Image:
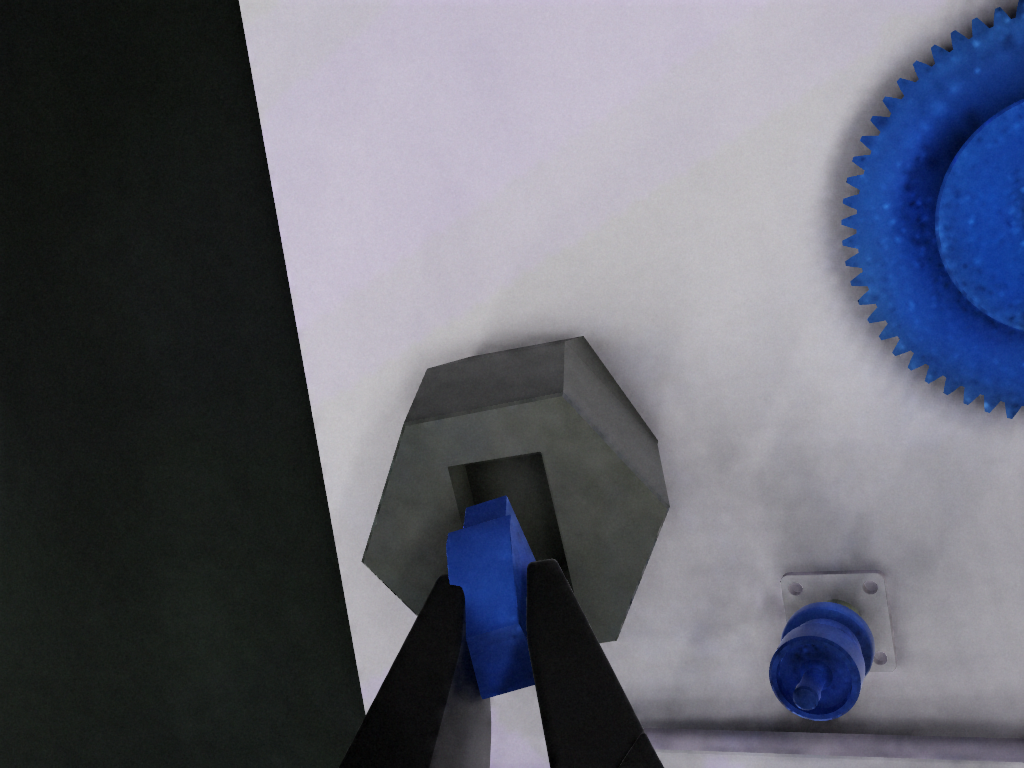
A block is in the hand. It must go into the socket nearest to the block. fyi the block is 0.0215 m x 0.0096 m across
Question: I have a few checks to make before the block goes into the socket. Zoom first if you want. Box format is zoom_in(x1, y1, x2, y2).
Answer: zoom_in(340, 360, 710, 730)
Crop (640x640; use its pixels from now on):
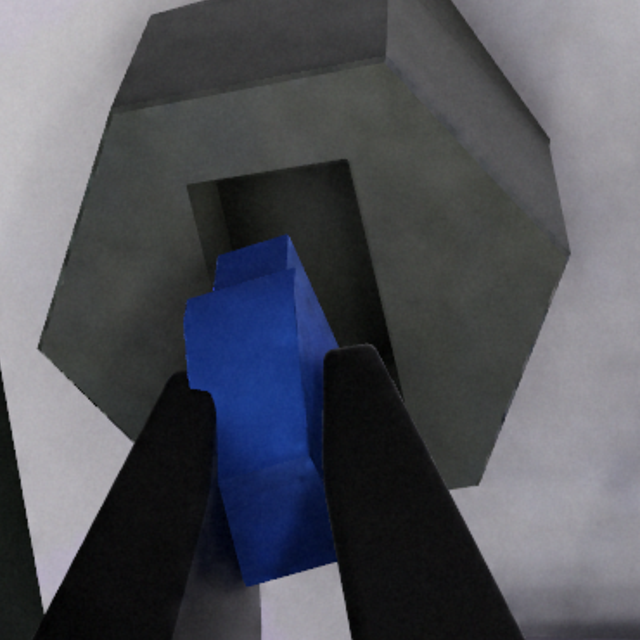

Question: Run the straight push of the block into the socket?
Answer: No. Tilt the block's rear end 6 degrees closer to the camera, pivoting on its leading end. Turn it 9 degrees clockwise, as seen from its rear end. Then guide it straight in.

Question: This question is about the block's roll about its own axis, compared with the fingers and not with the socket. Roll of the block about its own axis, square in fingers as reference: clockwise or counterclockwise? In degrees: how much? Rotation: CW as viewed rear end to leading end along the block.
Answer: counterclockwise, 10 degrees

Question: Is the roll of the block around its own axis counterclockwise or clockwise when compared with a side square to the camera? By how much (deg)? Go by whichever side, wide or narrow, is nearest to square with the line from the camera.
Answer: counterclockwise, 25 degrees
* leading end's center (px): x=292, y=331
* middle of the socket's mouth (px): x=299, y=304
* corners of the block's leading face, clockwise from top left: x=217, y=255, x=288, y=232, x=365, y=406, x=296, y=427
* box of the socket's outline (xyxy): [185, 154, 408, 447]
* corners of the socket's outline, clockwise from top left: x=185, y=184, x=349, y=154, x=408, y=420, x=251, y=447
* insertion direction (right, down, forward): [0.05, -0.30, 0.95]
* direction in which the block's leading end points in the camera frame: [0.04, -0.40, 0.92]
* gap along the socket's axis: 8.8 mm
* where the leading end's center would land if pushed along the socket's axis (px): x=297, y=289
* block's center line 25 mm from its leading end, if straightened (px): x=274, y=480
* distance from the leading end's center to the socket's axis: 1.6 mm
